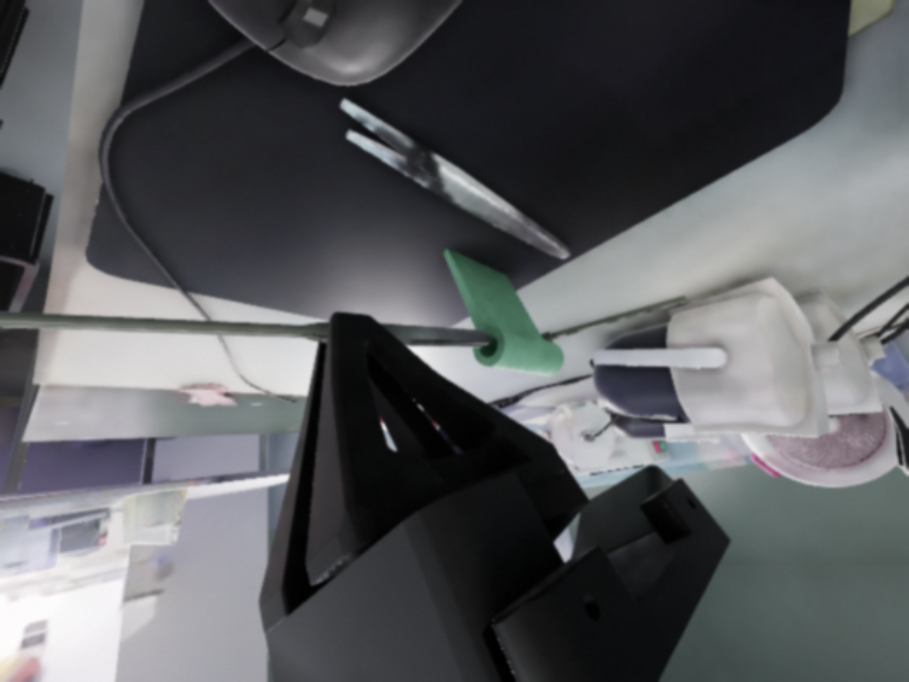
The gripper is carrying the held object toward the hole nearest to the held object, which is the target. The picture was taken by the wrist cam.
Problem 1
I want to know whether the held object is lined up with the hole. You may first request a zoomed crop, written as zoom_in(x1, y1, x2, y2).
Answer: zoom_in(400, 270, 550, 420)
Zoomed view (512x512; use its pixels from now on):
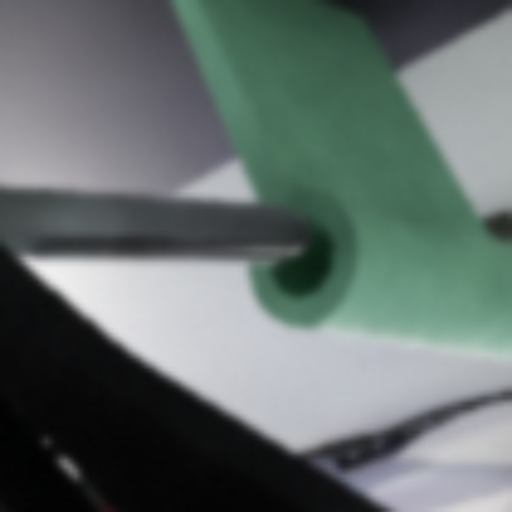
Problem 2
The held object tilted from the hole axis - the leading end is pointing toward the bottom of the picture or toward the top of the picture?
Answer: up
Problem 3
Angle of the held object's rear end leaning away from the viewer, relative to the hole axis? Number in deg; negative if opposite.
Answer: -2
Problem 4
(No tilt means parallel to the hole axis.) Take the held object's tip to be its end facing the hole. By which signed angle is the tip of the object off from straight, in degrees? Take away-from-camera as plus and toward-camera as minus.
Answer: +2°
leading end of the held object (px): (296, 234)
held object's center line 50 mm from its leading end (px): (21, 223)
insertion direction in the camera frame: [0.69, 0.14, 0.71]
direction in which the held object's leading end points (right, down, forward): [0.69, 0.02, 0.73]
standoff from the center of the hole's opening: 2 mm
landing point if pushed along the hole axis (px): (304, 236)
